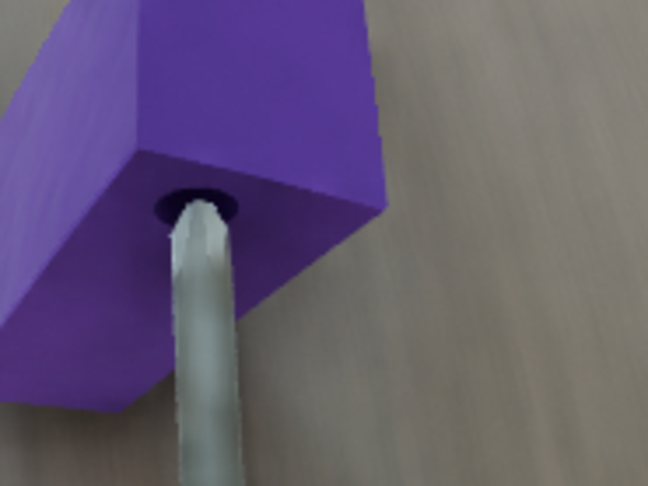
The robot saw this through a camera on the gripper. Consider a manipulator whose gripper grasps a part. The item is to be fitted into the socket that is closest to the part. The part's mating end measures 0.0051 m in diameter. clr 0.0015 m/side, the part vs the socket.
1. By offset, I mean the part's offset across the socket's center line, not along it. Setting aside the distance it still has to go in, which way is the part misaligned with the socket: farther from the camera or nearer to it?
Nearer
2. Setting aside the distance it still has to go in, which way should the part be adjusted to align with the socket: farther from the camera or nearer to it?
Farther
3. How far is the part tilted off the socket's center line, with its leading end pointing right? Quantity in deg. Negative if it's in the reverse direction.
-0.6
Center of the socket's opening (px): (196, 209)
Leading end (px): (199, 202)
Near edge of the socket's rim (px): (195, 187)
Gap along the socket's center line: 3 mm
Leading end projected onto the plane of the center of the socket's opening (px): (198, 170)
